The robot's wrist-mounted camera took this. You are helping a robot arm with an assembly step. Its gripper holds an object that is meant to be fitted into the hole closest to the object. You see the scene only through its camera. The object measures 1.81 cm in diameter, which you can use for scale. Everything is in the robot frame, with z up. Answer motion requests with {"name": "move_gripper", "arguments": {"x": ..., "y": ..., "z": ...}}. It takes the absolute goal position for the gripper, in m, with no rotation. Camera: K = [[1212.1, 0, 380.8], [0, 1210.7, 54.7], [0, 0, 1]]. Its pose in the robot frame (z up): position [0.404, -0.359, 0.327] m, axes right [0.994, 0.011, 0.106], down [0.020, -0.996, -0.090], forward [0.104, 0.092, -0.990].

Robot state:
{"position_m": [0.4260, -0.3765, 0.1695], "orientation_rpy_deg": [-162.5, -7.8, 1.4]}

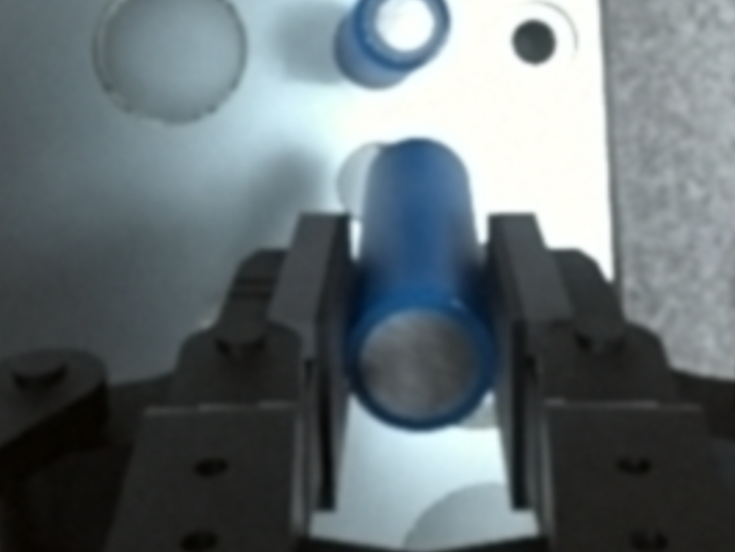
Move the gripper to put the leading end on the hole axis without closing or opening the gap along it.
{"name": "move_gripper", "arguments": {"x": 0.4262, "y": -0.3774, "z": 0.1695}}

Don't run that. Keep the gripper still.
{"name": "move_gripper", "arguments": {"x": 0.4260, "y": -0.3765, "z": 0.1695}}
